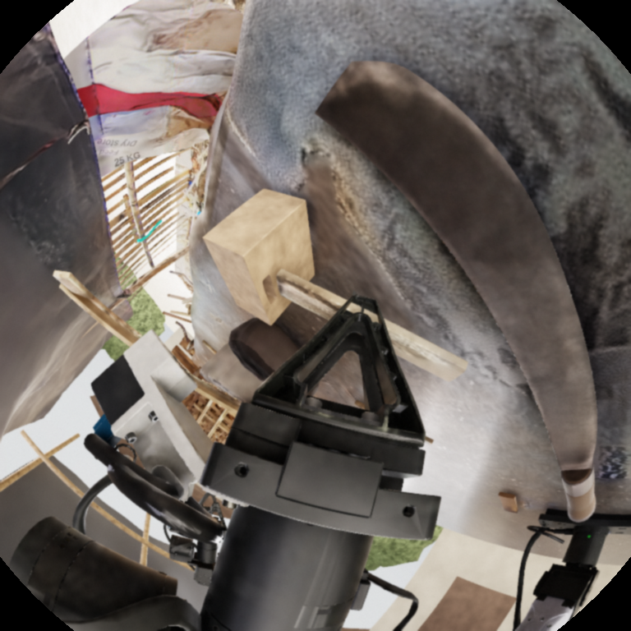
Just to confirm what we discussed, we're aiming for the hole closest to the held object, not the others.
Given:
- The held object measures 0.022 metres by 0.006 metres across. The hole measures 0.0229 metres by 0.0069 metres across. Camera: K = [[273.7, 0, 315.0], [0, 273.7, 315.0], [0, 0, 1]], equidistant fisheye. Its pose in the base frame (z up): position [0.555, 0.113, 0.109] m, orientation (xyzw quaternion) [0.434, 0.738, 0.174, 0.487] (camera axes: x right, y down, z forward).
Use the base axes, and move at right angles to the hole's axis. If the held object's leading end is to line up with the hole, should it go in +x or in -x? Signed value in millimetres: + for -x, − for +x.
-3.3
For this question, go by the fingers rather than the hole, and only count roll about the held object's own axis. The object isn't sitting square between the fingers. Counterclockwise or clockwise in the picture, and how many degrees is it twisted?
Counterclockwise, 6°
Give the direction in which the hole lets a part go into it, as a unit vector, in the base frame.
[0.23, -0.97, 0.00]
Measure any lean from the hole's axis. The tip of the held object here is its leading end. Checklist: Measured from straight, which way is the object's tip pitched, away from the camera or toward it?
The tip is pitched 6° toward the camera.
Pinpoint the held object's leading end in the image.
(280, 282)
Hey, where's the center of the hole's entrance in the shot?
(269, 290)
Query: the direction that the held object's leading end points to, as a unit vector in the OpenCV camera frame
[-0.86, -0.44, 0.25]
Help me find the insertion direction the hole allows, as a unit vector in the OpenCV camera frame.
[-0.82, -0.44, 0.36]
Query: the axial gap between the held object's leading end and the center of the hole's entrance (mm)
4.3 mm
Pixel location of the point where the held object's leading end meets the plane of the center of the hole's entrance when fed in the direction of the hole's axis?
(275, 280)
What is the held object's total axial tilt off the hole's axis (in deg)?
6°
